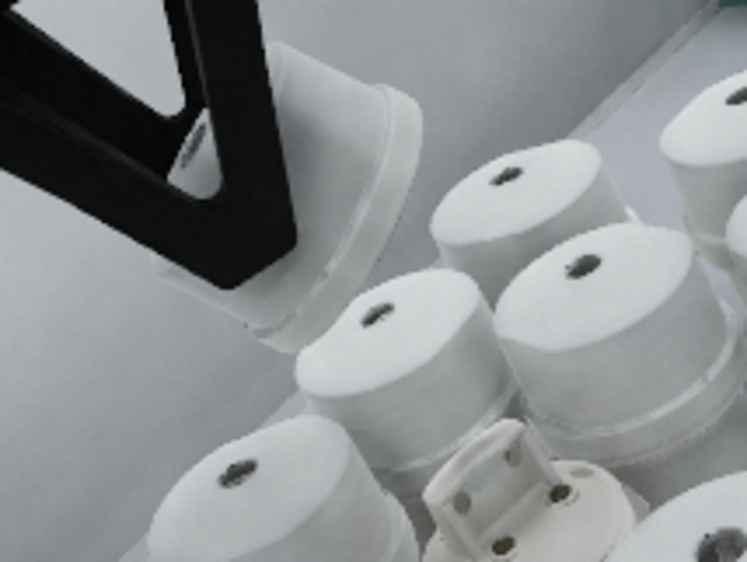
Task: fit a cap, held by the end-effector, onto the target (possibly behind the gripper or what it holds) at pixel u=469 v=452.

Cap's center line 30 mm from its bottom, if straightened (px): (270, 81)
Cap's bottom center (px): (346, 223)

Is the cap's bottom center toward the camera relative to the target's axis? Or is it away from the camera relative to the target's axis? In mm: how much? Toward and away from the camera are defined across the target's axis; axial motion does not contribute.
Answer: Away, 2 mm

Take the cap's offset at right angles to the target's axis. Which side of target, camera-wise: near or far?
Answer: Far.
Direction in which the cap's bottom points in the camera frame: [0.82, 0.46, 0.33]
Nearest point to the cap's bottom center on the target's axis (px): (348, 226)
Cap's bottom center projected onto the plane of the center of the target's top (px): (466, 447)
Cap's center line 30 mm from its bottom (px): (199, 148)

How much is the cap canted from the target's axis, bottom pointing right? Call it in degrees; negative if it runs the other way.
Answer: +33

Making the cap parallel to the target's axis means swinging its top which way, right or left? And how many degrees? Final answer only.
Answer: Right, 33°
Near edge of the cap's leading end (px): (372, 273)
